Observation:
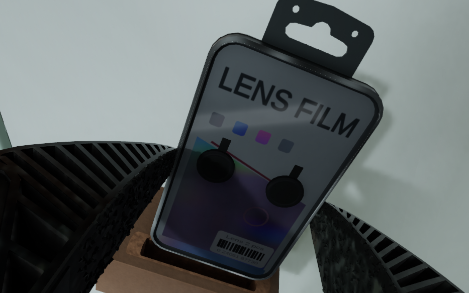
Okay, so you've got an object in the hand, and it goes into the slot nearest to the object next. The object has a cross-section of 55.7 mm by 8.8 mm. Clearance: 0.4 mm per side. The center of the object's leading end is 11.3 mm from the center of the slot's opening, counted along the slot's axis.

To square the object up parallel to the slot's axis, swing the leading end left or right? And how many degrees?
right, 1 degree

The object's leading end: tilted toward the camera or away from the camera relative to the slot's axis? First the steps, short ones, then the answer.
Leading end at [208, 257]
50 mm back along its center line: [252, 171]
If it were straight, that would be at [243, 182]
The difference has a component of 14.9 px away from the camera
At about 1.97 px/mm, that's 14.9 / 1.97 = 7.6 mm
Its tail end leans asin(7.6 / 50) = 9° that way, so its leading end points toward the camera
Final answer: toward

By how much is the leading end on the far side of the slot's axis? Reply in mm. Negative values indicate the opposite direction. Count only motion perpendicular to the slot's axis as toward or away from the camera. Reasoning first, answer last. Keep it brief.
Leading end at [208, 257], slot at [200, 263]
Gap along the axis ≈ 11.3 mm
Pushed straight in, it lands at [202, 270]
Its miss has a component of 4.8 px toward the camera
Scale that way ≈ 2.09 px/mm
Offset = 4.8 / 2.09 = 2.3 mm
Final answer: -2.3

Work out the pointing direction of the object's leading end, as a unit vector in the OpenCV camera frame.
[-0.35, 0.82, 0.45]

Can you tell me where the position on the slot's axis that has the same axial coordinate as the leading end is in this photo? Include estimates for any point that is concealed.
[206, 251]
